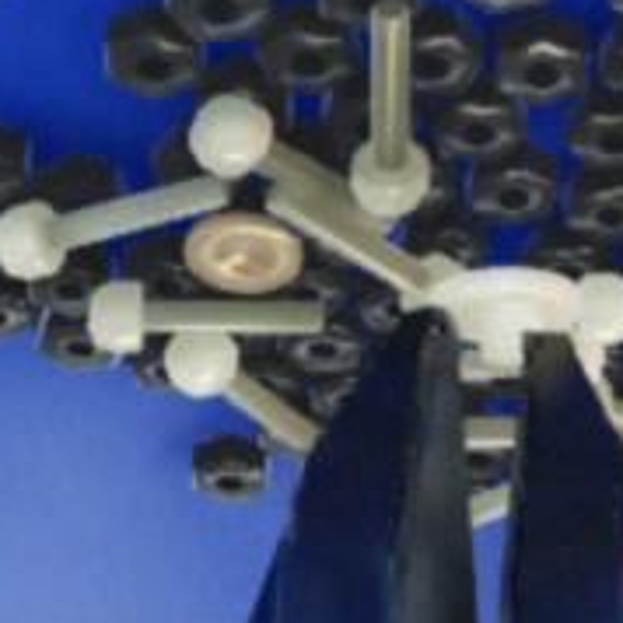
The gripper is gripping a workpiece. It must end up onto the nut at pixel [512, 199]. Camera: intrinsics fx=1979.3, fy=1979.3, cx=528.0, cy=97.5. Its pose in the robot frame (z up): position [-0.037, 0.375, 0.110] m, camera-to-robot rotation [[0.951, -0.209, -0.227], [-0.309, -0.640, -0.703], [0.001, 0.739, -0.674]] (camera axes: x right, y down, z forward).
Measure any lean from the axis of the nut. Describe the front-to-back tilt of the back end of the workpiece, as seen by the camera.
Leaning away from the camera
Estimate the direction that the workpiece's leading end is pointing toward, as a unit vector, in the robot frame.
[0.05, 0.25, -0.97]
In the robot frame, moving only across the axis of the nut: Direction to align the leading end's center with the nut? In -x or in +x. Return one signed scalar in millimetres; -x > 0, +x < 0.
1.2
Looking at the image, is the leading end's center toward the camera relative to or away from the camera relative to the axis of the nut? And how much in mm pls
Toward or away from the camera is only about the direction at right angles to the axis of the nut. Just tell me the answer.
5.4 mm toward
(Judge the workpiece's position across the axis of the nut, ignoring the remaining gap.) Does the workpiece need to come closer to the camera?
No.
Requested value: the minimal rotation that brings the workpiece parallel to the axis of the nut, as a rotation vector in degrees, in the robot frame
[-15, 3, 0]
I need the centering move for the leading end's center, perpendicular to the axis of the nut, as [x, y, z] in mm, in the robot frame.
[-1.2, -5.3, 0.0]
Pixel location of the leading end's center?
(504, 296)
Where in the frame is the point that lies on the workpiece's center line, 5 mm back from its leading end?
(506, 357)
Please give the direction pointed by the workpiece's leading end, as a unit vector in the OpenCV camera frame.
[-0.03, -0.89, 0.46]
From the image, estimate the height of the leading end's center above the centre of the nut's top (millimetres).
14.1
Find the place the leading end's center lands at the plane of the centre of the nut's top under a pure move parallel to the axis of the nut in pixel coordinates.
(505, 157)
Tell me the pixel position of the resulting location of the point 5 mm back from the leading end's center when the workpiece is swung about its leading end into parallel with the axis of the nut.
(504, 349)
